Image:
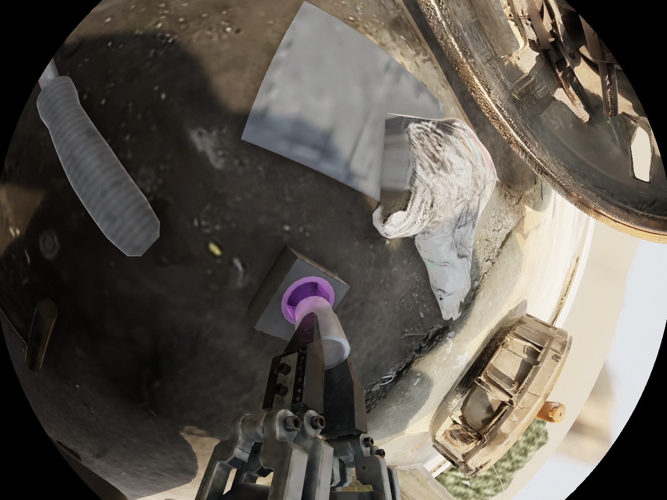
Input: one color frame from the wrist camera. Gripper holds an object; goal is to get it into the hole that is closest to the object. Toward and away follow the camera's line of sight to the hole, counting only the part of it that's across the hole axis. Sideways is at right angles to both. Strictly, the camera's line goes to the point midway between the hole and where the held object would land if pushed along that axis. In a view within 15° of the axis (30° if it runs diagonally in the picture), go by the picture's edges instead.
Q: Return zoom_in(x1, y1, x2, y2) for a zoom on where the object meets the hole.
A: zoom_in(260, 250, 370, 360)
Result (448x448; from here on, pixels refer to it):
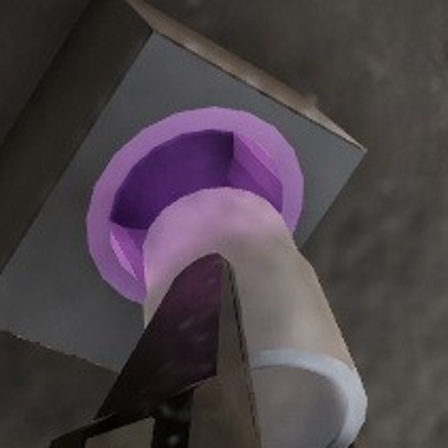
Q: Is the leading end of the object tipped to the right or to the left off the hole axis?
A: Right
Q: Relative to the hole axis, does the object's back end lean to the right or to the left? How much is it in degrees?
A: Left, 12°
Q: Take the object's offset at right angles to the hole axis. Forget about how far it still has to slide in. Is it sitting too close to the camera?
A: No
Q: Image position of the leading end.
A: (215, 249)
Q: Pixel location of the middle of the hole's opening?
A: (198, 214)
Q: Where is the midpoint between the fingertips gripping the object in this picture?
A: (263, 316)
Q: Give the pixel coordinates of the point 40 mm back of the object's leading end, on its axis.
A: (267, 424)
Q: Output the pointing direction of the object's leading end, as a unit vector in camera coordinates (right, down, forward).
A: [-0.24, -0.36, 0.90]
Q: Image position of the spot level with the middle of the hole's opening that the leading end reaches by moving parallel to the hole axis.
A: (201, 229)
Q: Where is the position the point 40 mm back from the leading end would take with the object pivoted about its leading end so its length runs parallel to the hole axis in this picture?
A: (327, 396)
